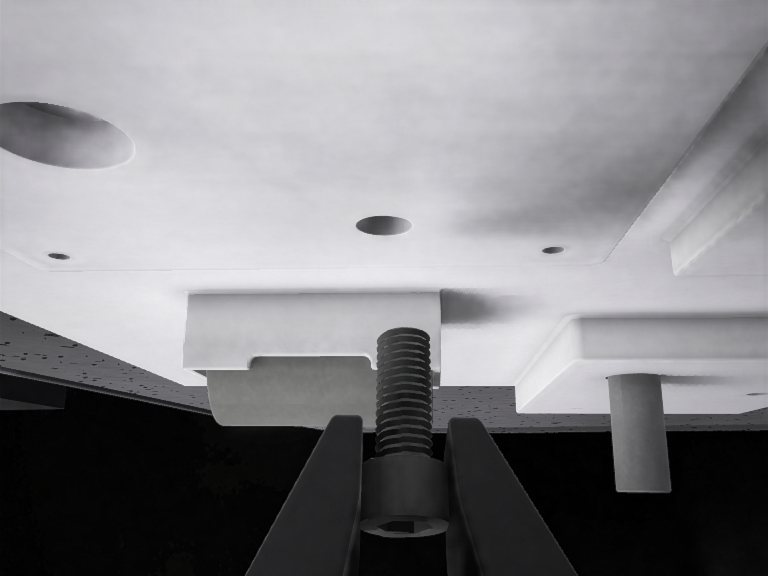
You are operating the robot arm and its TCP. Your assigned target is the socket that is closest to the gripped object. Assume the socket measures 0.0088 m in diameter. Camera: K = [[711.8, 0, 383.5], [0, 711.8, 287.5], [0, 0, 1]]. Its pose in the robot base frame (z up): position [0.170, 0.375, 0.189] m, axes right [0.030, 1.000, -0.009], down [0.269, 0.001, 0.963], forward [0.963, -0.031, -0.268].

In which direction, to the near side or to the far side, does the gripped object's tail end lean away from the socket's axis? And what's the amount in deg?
16° to the near side
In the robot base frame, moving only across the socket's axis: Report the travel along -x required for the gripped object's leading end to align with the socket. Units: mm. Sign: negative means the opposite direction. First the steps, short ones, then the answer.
Move right ≈ -3.1 mm, along [0.02, 1.00, 0.00]
Move to the far side ≈ 0.3 mm, along [1.00, -0.02, 0.00]
x: -3.1 × 0.02 + 0.3 × 1.0 = 0.2 mm
Answer: -0.2
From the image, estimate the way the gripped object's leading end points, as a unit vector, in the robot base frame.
[0.27, -0.01, -0.96]
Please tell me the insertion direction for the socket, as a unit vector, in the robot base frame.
[0.00, 0.00, -1.00]
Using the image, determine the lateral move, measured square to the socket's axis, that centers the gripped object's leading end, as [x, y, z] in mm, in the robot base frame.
[0.2, -3.1, 0.0]
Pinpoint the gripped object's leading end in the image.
[403, 338]
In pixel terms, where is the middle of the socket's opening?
[384, 226]
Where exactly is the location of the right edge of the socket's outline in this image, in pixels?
[412, 226]
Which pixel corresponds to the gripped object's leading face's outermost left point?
[376, 338]
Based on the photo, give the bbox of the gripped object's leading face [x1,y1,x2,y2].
[376, 326, 430, 350]
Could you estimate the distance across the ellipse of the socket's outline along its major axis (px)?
55
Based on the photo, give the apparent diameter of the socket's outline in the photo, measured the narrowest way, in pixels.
19
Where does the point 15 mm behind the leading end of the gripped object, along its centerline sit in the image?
[403, 432]
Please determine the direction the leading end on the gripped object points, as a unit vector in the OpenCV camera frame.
[0.01, -0.86, 0.52]
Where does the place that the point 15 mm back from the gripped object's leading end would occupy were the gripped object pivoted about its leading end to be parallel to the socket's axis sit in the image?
[403, 438]
